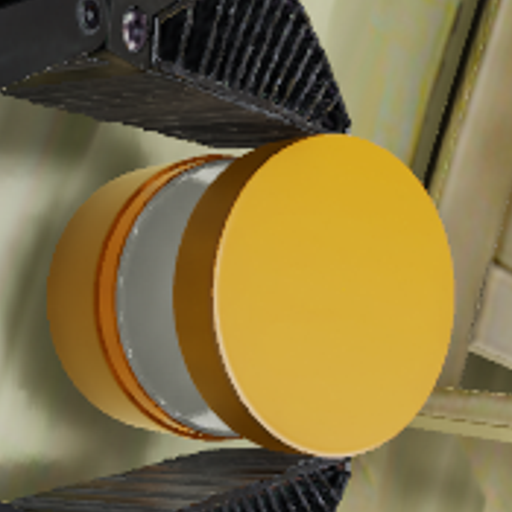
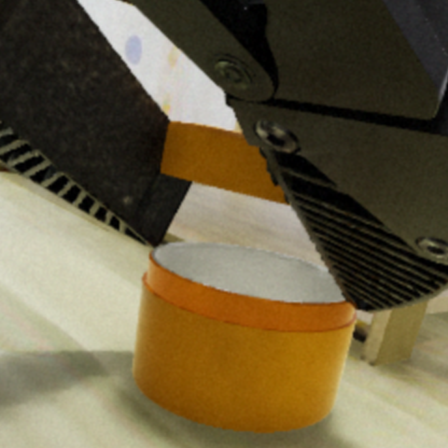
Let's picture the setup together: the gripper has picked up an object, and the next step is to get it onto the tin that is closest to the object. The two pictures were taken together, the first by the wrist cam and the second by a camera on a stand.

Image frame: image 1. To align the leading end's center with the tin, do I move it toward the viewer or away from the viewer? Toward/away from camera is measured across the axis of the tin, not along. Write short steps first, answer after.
Image 1: leading end at (302, 296), tin at (240, 297)
Image 2: leading end at (272, 199), tin at (256, 268)
Let g be the gap along the axis, d the offset away from image 1's camera, and s the offset downward in image 1
s ≈ -0.2 mm
In image 1 it looks 10.3 mm out along the axis: 0.51 g + 0.86 d = 10.3
In image 2 it looks 16.5 mm out along the axis: 0.97 g + 0.2 d - 0.11 s = 16.5
Solving: g = 16.5 mm, d = 2.2 mm
Answer: toward

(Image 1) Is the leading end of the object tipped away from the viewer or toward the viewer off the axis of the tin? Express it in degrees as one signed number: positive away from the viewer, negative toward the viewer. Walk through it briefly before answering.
Leading end at (302, 296)
10 mm back along its center line: (341, 295)
If it were straight, that would be at (336, 296)
The difference has a component of 4.9 px away from the viewer
At about 5.05 px/mm, that's 4.9 / 5.05 = 1.0 mm
Its rear end leans asin(1.0 / 10) = 6° that way, so its leading end points toward the viewer
Answer: -6

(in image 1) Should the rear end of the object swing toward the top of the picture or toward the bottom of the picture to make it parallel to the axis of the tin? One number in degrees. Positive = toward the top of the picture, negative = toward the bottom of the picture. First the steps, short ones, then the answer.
Leading end at (302, 296)
10 mm back along its center line: (341, 295)
If it were straight, that would be at (336, 296)
The difference has a component of 0.7 px toward the top of the picture
At about 6.26 px/mm, that's 0.7 / 6.26 = 0.1 mm
Its rear end leans asin(0.1 / 10) = 1° that way, so its leading end points toward the bottom of the picture
Answer: -1

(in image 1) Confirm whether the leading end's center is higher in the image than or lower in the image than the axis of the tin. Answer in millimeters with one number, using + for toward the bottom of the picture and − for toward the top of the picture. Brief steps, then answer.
Leading end at (302, 296), tin at (240, 297)
Gap along the axis ≈ 16.5 mm
Pushed straight on, it lands at (250, 296)
Its miss has a component of 1.4 px toward the top of the picture
Scale that way ≈ 5.67 px/mm
Offset = 1.4 / 5.67 = 0.2 mm
Answer: -0.2
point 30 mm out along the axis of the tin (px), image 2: (280, 139)
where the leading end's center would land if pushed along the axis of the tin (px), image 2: (260, 267)
